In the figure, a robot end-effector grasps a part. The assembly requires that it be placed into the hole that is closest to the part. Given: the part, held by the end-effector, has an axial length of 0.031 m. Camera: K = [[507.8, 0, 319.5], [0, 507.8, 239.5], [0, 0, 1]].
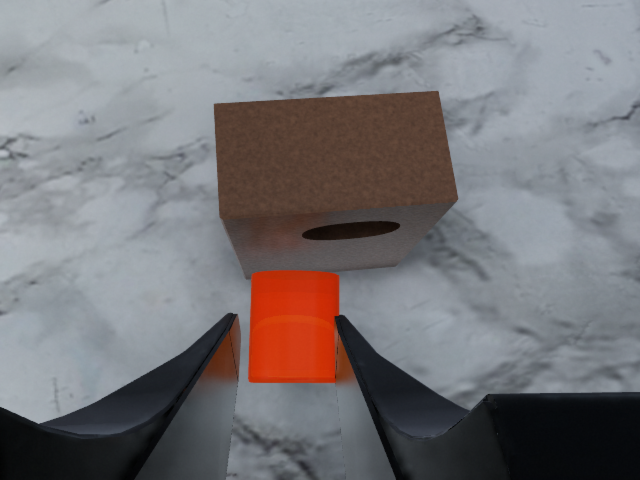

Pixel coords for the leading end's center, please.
(295,275)

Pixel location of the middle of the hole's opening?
(351,231)

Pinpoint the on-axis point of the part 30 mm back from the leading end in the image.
(293,379)

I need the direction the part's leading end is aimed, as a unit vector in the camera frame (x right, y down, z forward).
[0.01, -0.96, 0.27]

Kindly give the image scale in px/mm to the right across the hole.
3.6

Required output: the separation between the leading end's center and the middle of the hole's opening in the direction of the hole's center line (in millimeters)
8.5 mm

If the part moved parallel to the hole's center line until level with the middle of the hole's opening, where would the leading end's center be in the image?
(293,247)

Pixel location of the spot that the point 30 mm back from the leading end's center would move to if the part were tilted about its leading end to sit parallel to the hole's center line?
(305,379)

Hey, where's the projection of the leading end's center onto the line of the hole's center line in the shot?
(354,260)

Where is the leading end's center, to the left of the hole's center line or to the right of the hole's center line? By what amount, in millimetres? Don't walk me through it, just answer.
Left, 17.3 mm

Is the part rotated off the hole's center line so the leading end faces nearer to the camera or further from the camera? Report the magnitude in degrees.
Further, 0.7°

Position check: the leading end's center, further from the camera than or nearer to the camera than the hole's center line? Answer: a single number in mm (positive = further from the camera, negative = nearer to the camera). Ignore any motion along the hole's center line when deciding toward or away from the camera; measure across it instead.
11.7

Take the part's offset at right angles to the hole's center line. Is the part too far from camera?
Yes

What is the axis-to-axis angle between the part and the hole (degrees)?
6.1°
